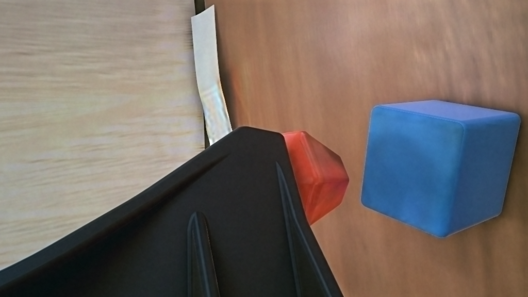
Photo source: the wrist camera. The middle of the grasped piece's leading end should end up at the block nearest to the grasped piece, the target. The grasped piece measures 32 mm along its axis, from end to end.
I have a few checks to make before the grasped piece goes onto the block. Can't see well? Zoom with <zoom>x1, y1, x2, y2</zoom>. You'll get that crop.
<zoom>240, 17, 520, 297</zoom>
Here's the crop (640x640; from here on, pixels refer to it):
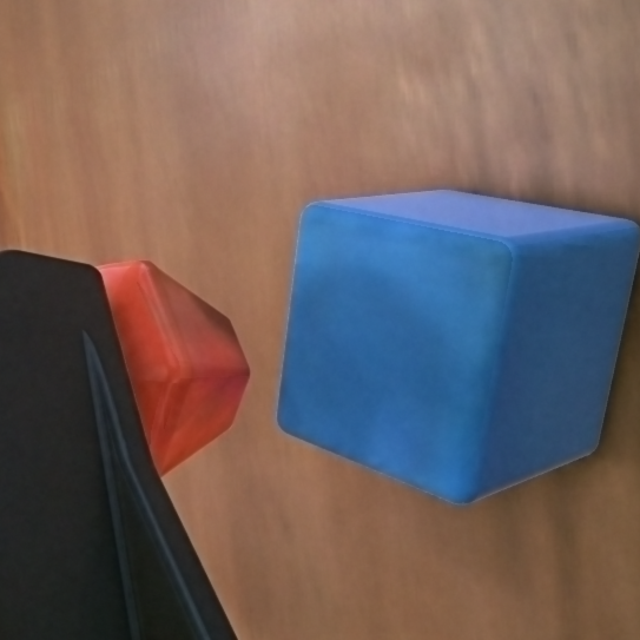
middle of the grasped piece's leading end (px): [212, 373]
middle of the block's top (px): [377, 347]
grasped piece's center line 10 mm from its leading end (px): [145, 372]
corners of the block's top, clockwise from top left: [296, 197], [513, 243], [466, 514], [269, 430]
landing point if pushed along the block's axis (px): [258, 363]
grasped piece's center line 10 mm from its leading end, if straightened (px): [153, 386]
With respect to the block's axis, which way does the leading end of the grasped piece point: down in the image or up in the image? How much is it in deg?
down, 10°
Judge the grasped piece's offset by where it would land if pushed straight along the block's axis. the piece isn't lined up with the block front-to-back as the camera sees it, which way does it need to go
forward, toward the camera
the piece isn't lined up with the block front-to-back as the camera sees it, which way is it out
back, away from the camera
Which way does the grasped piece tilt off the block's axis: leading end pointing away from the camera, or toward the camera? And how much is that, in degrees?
toward, 6°
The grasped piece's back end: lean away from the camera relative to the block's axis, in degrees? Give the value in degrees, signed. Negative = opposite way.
6
